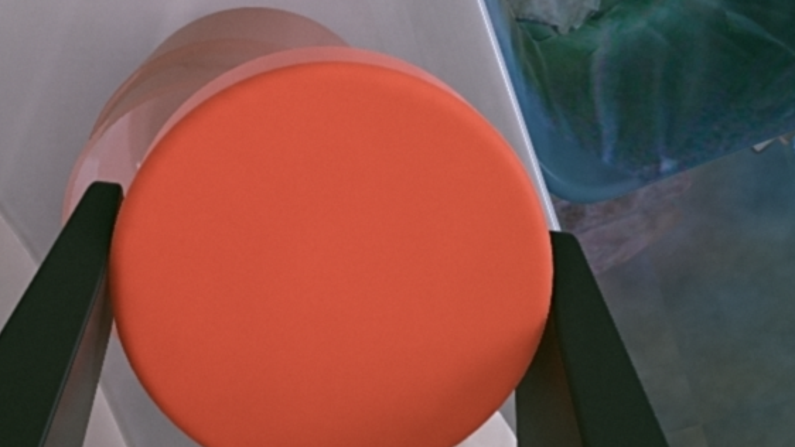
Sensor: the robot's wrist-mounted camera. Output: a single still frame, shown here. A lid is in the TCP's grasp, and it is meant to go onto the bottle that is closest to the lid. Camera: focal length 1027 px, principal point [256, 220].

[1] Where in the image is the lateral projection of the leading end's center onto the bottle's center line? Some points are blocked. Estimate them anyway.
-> [216, 256]
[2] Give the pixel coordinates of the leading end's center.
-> [323, 247]
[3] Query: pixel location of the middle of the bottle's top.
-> [221, 239]
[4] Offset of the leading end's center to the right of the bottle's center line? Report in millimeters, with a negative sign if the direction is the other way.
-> +14.6
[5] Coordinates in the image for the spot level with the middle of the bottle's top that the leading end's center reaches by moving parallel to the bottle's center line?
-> [325, 230]
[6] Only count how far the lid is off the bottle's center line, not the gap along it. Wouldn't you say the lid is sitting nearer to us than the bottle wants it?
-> Yes
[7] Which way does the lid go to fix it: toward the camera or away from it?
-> Away from the camera, 4.9 mm.
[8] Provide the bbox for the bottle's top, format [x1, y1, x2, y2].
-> [61, 79, 385, 383]
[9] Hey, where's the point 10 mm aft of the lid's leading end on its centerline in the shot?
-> [327, 269]
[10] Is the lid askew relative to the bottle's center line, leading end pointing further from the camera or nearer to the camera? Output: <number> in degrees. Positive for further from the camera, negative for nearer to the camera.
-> +7
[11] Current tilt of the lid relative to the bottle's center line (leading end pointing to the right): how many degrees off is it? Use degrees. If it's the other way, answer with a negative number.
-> -3
